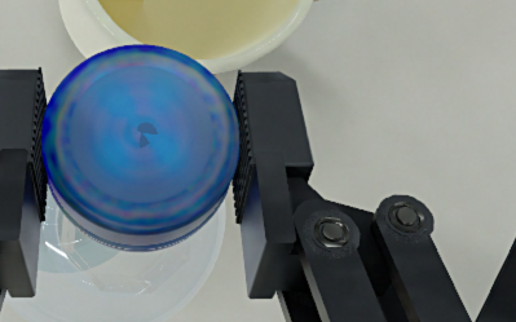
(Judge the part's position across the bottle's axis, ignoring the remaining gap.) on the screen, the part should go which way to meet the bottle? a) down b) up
a

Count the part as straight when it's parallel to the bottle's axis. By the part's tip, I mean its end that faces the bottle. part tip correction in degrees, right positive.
-9

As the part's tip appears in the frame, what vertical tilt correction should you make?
Tip tilted up

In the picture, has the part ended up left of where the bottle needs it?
Yes
